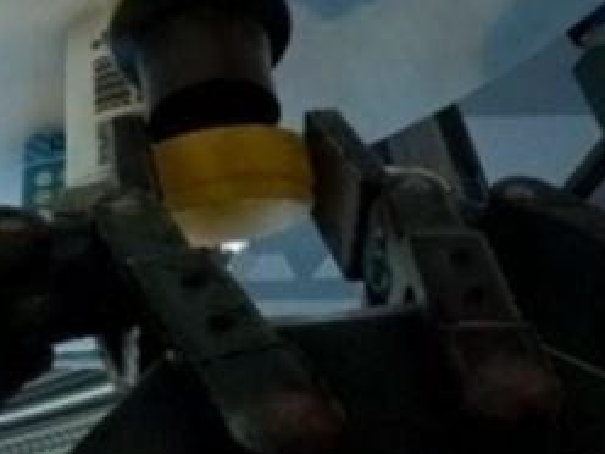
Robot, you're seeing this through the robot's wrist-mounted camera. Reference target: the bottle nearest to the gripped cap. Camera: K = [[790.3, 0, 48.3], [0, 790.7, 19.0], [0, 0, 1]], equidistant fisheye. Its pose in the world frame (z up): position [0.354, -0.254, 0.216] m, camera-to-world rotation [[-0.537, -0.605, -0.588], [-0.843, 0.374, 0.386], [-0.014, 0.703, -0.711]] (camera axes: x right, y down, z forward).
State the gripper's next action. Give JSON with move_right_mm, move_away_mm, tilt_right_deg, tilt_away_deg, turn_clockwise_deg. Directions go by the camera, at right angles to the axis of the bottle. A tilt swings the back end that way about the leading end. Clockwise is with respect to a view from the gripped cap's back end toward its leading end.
{"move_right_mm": 0.1, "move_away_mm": -0.4, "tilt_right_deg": 1, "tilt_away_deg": -15, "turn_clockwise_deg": 0}
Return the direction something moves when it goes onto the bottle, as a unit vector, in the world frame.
[0.00, 0.00, -1.00]
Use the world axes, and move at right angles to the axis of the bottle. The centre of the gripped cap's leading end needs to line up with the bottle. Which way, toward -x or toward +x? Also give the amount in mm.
0 mm
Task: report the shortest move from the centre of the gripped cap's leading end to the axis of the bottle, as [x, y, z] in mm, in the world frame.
[0.4, -0.2, 0.0]
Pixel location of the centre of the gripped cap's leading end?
(219, 159)
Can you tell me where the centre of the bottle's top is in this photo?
(214, 123)
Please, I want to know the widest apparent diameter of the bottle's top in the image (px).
136
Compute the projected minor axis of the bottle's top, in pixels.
81
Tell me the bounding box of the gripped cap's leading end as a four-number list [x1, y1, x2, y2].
[131, 125, 307, 188]
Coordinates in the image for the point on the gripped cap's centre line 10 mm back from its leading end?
(225, 202)
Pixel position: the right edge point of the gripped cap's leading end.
(307, 146)
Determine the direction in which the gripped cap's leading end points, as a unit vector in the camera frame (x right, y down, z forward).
[-0.04, -0.86, 0.50]
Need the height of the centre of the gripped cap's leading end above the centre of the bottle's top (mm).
10
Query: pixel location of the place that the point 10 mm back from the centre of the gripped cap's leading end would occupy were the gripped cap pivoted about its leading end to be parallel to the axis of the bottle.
(224, 197)
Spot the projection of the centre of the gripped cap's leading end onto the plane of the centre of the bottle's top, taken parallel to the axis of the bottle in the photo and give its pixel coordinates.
(214, 124)
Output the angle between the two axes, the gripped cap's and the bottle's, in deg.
15
